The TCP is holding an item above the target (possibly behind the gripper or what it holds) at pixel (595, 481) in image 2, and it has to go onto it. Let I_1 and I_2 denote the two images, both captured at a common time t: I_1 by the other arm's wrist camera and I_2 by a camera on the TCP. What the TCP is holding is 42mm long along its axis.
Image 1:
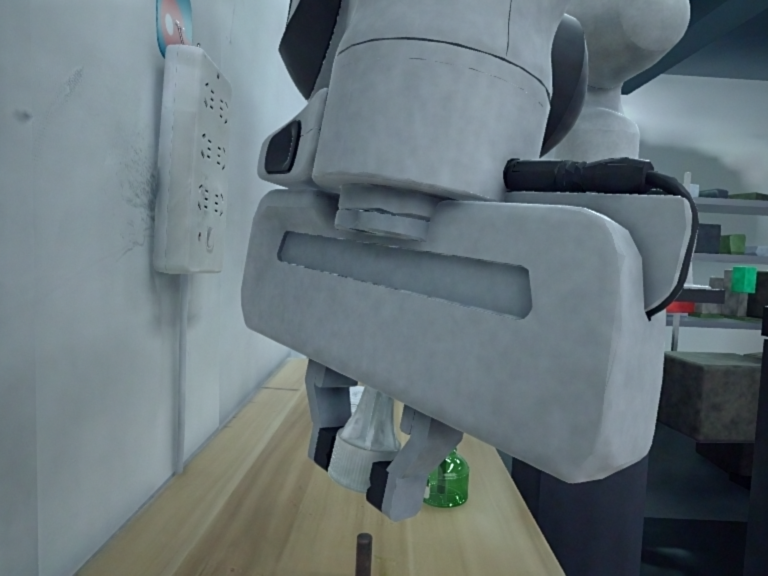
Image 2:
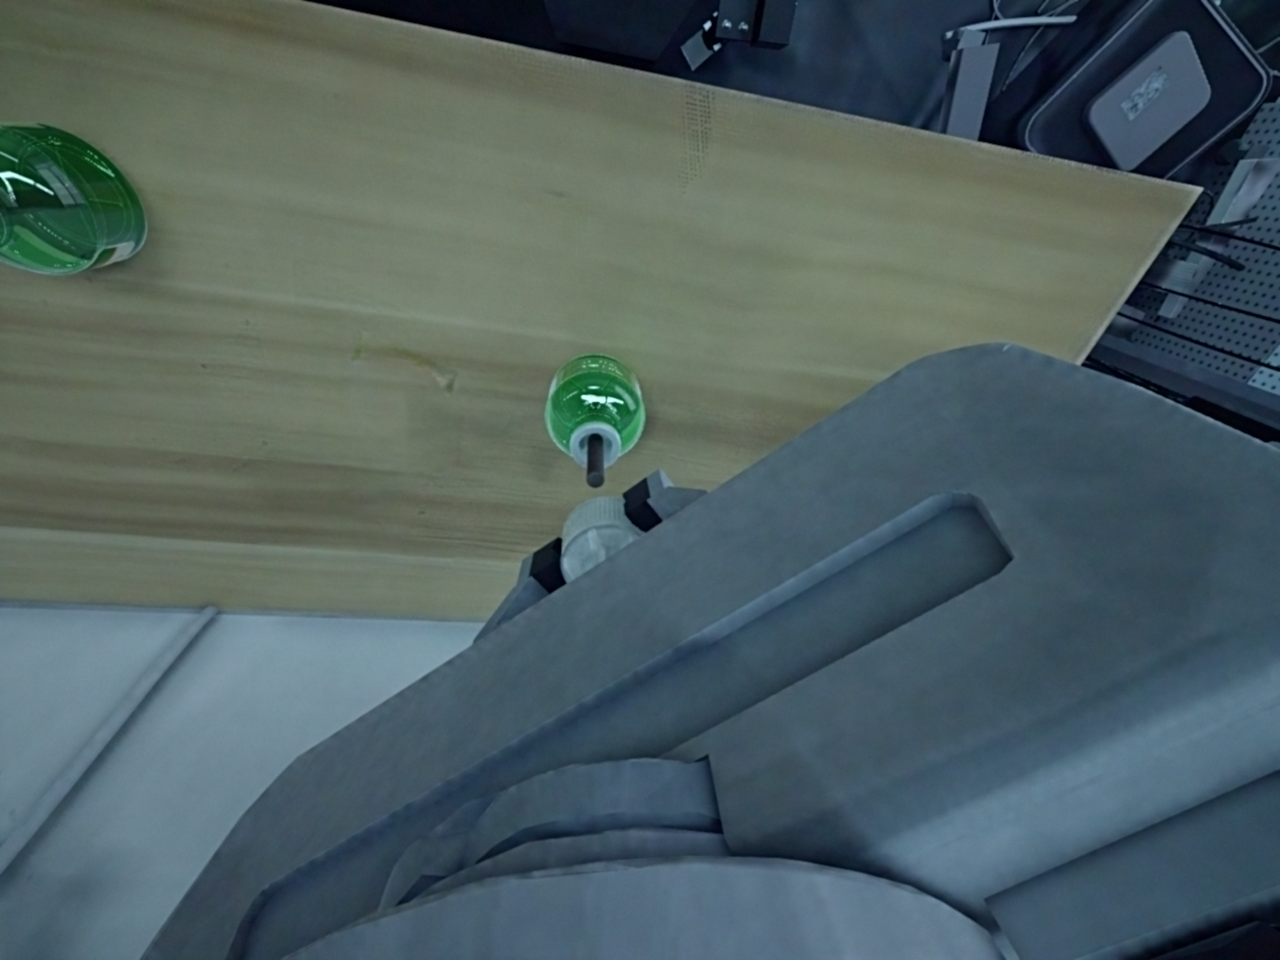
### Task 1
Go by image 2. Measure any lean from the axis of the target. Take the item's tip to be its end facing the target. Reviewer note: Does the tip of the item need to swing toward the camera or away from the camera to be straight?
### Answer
The tip needs to swing 9° toward the camera.
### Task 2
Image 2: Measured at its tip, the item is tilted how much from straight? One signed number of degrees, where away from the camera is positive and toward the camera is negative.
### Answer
+9°
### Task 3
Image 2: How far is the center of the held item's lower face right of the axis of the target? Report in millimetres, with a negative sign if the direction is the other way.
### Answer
+3.7
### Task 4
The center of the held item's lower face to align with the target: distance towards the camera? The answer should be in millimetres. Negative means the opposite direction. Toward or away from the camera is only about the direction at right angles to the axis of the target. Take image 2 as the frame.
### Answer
+2.9
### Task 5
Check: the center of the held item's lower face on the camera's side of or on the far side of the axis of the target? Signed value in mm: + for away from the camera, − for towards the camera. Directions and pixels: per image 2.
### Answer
+2.9
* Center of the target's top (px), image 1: [364, 536]
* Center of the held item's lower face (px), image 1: [361, 477]
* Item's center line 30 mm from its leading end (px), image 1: [375, 408]
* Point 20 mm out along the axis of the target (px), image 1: [366, 491]
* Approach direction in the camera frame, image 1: [-0.05, 1.00, 0.05]
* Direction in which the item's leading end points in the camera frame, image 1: [-0.20, 0.98, 0.03]
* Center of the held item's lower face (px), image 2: [606, 534]
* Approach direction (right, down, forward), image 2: [-0.07, -0.56, 0.83]
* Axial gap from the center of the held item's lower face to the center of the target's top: 27.5 mm
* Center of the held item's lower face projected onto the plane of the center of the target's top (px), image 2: [605, 487]
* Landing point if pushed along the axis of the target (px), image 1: [358, 541]
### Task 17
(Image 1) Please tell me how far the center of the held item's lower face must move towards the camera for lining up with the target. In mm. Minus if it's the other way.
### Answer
-3.9
